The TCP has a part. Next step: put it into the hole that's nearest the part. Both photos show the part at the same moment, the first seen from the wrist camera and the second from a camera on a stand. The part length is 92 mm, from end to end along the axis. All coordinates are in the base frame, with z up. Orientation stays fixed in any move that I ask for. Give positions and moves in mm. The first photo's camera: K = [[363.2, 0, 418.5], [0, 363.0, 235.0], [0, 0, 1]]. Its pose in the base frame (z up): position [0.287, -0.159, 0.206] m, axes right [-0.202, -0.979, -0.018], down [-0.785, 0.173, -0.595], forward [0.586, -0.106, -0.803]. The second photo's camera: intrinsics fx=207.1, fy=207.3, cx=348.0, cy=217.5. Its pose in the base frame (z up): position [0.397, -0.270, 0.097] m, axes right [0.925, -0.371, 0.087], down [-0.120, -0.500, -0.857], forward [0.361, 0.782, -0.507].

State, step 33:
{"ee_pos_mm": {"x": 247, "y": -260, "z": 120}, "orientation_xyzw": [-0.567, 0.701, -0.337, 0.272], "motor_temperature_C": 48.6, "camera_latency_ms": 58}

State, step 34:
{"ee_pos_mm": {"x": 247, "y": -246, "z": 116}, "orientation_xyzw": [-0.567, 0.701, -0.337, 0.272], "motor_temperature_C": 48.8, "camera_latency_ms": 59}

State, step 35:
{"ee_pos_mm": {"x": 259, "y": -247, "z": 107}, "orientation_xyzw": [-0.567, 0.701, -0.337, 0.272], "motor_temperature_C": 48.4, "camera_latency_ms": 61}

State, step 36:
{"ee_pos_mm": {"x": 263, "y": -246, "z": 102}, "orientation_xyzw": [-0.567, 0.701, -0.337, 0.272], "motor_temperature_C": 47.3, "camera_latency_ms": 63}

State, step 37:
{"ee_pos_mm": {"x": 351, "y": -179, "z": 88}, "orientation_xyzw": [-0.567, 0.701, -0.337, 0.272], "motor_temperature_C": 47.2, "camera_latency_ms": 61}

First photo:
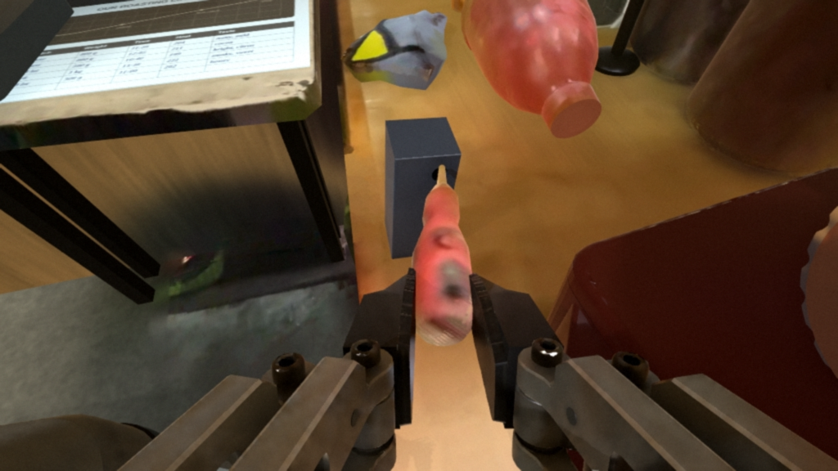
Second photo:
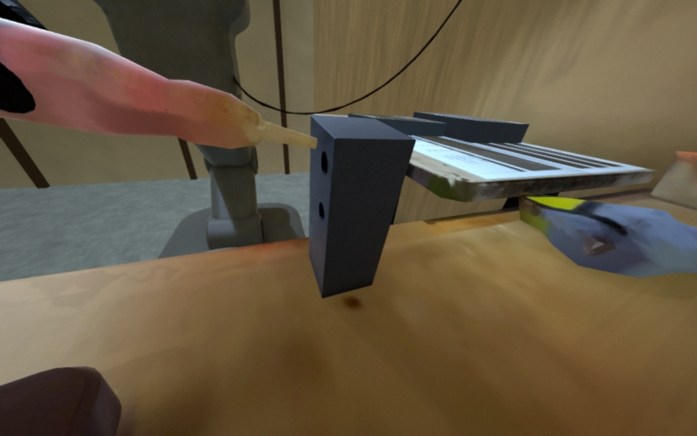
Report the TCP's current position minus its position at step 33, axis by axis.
{"x": 104, "y": 81, "z": -32}
